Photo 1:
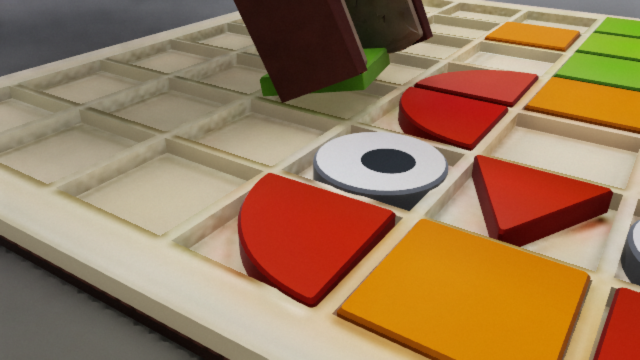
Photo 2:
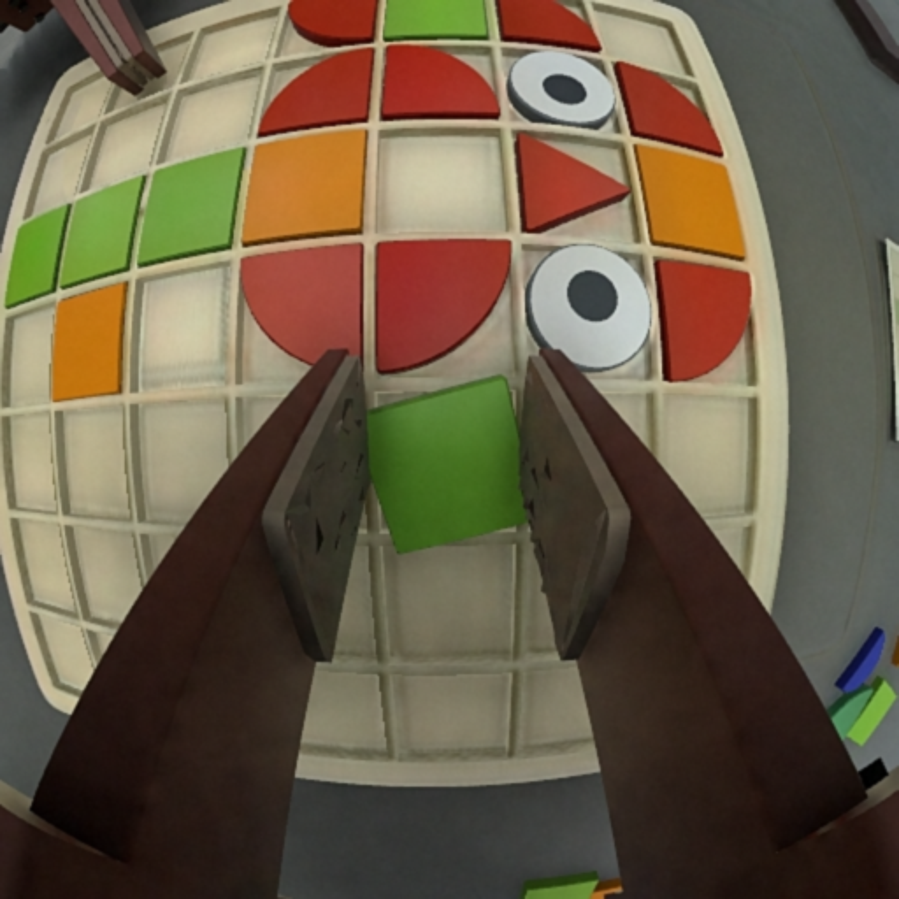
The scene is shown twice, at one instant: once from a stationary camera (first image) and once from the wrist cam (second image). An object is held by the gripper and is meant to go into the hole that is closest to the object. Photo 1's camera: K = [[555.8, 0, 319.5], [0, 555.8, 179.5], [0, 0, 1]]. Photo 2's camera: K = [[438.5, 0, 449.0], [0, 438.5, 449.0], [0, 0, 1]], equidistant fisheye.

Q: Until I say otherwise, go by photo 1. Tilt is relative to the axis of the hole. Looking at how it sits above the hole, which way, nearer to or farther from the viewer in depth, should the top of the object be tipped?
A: Toward the viewer
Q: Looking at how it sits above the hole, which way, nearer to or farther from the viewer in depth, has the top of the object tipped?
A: Away from the viewer
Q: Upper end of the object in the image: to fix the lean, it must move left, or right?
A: right
